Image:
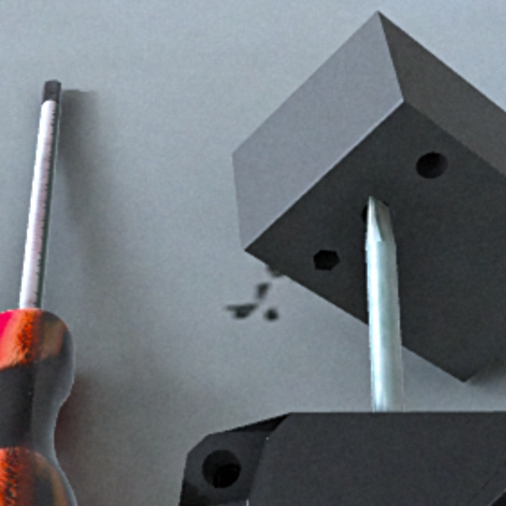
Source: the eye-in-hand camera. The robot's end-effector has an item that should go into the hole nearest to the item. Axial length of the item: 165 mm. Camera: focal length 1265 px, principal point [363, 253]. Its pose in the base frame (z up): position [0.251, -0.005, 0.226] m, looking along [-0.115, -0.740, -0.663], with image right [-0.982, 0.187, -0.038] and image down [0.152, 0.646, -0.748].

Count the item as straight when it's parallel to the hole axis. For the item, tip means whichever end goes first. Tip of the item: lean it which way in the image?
Left
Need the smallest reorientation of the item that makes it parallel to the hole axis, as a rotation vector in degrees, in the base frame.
[10, -1, 7]
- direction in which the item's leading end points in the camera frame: [-0.03, -0.78, 0.62]
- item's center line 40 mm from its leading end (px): [386, 365]
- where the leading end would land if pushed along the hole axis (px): [377, 196]
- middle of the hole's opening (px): [377, 214]
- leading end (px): [378, 202]
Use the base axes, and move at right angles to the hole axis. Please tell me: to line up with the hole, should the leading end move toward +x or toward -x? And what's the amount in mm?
+x, 0.2 mm
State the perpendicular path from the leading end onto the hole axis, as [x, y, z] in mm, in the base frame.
[0.2, 0.0, -4.8]
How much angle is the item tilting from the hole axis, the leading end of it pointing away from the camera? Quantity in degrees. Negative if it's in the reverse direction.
-9
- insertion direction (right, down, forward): [-0.14, -0.65, 0.74]
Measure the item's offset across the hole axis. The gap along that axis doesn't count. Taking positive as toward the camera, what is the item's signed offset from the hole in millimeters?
+4.8 mm
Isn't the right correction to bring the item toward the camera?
No
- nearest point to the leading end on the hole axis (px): [378, 220]
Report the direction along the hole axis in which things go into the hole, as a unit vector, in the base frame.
[-0.05, -1.00, 0.00]
